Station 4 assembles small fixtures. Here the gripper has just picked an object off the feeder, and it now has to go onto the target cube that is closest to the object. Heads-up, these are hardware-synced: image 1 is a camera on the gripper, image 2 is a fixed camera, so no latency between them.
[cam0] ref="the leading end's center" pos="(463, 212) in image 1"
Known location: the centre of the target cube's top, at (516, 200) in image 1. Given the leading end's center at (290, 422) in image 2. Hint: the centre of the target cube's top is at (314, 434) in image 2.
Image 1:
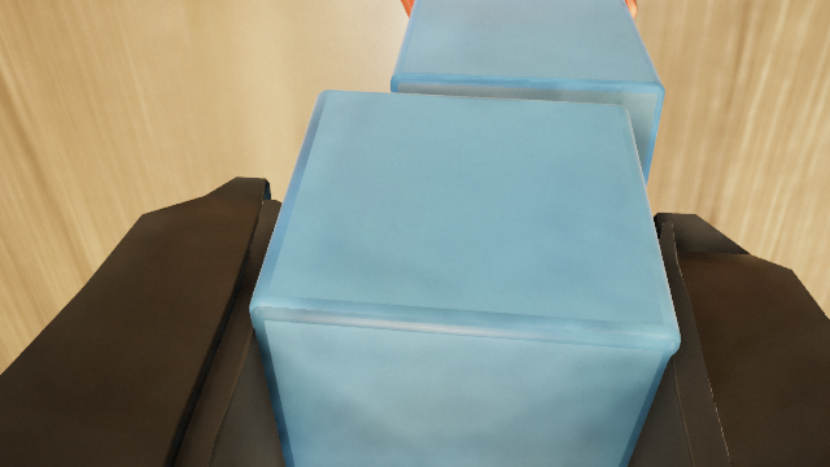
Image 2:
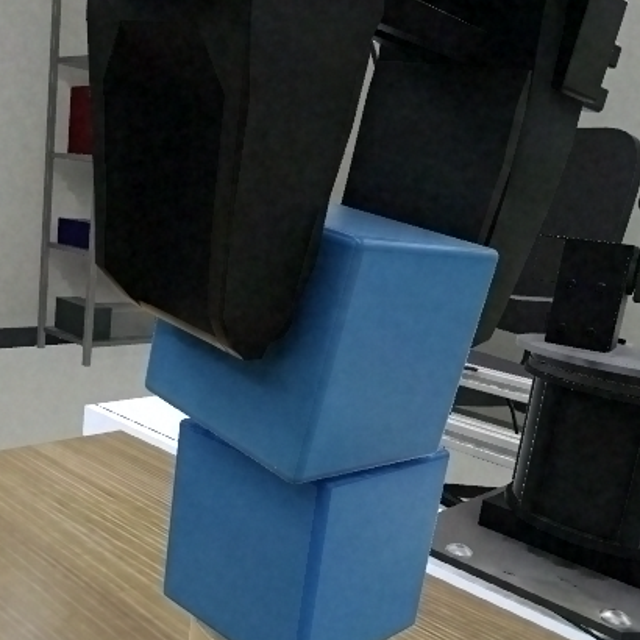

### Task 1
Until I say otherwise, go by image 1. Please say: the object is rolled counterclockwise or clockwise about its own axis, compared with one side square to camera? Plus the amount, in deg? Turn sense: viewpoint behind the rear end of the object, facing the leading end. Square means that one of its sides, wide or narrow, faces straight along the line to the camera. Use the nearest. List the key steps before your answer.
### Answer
Across its leading end, its midline runs from (328, 204) to (600, 221)
Square to the camera, that would run from (328, 206) to (600, 219)
So it's rolled about 1° clockwise
=> 1° clockwise
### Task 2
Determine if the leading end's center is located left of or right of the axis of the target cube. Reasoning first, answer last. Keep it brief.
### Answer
Leading end at (463, 212), target cube at (516, 200)
Gap along the axis ≈ 2.6 mm
Pushed straight on, it lands at (464, 199)
Its miss has a component of 52.7 px left
Scale that way ≈ 8.99 px/mm
Offset = 52.7 / 8.99 = 5.9 mm
=> left
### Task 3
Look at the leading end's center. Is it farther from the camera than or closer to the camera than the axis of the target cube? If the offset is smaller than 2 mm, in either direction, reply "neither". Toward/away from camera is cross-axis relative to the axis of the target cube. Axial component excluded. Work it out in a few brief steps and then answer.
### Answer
Image 1: leading end at (463, 212), target cube at (516, 200)
Image 2: leading end at (290, 422), target cube at (314, 434)
Let g be the gap along the axis, d the offset away from image 1's camera, and s the offset to the right in image 1
s ≈ -5.9 mm
In image 1 it looks 1.1 mm out along the axis: 0.54 g + 0.84 d + 0.06 s = 1.1
In image 2 it looks 1.2 mm out along the axis: 0.96 g - 0.17 d + 0.23 s = 1.2
Solving: g = 2.7 mm, d = 0.0 mm
=> neither
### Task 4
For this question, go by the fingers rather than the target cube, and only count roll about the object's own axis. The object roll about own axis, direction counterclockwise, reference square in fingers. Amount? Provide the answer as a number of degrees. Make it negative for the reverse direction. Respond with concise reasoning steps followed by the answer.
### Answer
Across its leading end, its midline runs from (328, 204) to (600, 221)
Square in the fingers, that would run from (328, 205) to (600, 220)
So it's rolled about 0°
=> 0
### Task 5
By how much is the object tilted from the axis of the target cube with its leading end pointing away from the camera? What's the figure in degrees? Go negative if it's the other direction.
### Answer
-7
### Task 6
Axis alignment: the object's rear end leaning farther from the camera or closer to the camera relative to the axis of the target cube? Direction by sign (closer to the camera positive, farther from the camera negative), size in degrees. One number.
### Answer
-7
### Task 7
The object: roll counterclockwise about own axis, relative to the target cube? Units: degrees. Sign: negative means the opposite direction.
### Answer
-1
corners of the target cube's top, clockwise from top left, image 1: (387, 73), (672, 83), (625, 307), (393, 293)
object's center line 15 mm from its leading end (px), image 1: (457, 316)
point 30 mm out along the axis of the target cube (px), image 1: (522, 407)
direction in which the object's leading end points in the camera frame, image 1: [0.08, -0.68, 0.73]
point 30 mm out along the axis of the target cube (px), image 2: (343, 222)
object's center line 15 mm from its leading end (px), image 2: (315, 318)
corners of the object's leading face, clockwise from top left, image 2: (139, 388), (289, 376), (441, 455), (291, 489)
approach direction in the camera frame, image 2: [-0.11, 0.96, 0.24]
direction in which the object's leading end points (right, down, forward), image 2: [-0.20, 0.93, 0.32]
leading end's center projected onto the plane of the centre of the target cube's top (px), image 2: (288, 440)
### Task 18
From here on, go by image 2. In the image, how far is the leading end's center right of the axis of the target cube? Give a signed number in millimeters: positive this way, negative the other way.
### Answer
-3.6
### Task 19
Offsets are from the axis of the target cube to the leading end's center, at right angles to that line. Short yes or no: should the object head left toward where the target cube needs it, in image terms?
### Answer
No
